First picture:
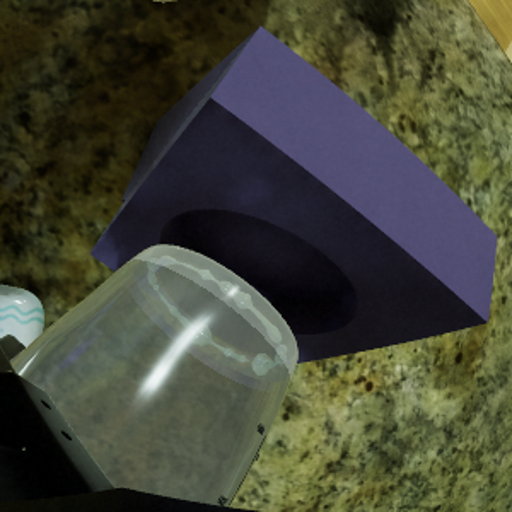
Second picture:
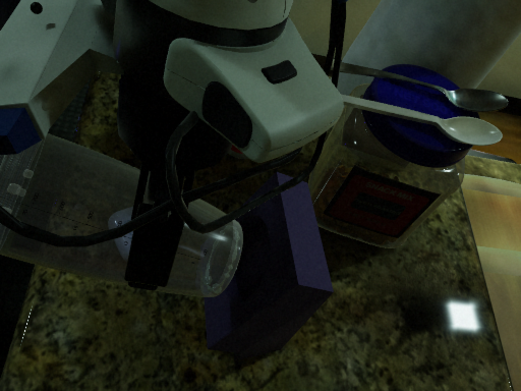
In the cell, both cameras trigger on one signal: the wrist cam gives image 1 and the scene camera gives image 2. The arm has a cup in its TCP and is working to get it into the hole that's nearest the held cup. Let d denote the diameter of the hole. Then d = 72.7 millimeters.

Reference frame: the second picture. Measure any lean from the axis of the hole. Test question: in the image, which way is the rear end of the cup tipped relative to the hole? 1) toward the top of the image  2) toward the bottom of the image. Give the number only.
1
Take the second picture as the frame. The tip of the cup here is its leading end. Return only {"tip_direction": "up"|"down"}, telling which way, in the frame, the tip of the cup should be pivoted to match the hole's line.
{"tip_direction": "up"}
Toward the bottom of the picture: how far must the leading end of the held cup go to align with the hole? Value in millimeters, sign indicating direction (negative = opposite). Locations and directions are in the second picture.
-5
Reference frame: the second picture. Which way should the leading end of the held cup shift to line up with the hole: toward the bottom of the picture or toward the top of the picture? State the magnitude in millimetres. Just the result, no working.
5 mm up
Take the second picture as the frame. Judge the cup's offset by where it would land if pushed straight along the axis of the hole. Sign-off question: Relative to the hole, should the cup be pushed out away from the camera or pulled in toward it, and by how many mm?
In toward the camera, 12 mm
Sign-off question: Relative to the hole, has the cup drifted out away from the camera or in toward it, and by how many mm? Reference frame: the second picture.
Out away from the camera, 12 mm
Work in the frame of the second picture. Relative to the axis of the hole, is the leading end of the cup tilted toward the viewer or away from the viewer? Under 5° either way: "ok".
toward
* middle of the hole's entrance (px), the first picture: (254, 280)
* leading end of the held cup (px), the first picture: (221, 306)
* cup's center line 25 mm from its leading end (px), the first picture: (179, 360)
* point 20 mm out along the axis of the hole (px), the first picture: (232, 330)
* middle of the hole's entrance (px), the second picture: (243, 257)
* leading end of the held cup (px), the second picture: (226, 259)
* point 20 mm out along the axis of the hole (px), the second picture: (223, 252)
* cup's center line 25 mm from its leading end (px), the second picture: (199, 250)
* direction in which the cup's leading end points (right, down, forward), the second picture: [0.86, 0.35, 0.37]
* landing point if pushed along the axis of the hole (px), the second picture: (235, 261)
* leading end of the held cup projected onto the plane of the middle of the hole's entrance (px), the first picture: (231, 284)
